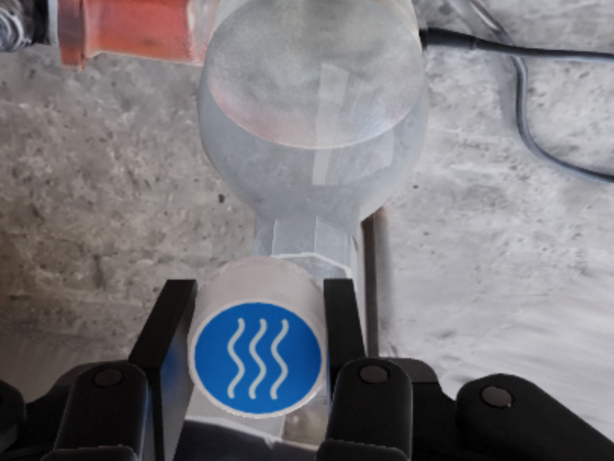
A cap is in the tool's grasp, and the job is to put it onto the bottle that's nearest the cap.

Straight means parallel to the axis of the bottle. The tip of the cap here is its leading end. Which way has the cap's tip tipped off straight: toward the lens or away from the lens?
Away from the lens, by 27°.

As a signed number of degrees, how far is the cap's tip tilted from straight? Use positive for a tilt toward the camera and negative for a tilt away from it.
-27°
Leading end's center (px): (261, 318)
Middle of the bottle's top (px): (303, 283)
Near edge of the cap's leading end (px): (265, 255)
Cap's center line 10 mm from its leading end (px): (258, 346)
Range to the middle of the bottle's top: 17.3 cm
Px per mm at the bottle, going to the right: 4.2
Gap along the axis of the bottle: 10.1 mm
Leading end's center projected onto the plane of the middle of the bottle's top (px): (265, 278)
